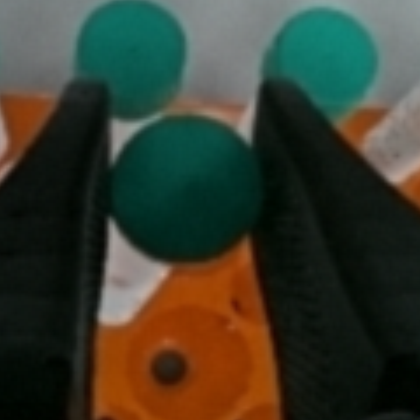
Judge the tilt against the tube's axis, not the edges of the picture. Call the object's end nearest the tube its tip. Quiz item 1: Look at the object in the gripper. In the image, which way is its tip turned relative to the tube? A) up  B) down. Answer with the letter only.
A

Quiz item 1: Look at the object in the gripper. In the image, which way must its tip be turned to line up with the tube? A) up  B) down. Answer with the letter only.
B

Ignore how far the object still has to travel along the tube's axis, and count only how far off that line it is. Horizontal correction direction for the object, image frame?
left

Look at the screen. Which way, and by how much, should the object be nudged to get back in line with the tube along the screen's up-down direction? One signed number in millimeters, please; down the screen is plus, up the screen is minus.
+4 mm

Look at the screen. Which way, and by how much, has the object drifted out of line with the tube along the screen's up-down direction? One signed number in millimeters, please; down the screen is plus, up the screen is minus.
-4 mm
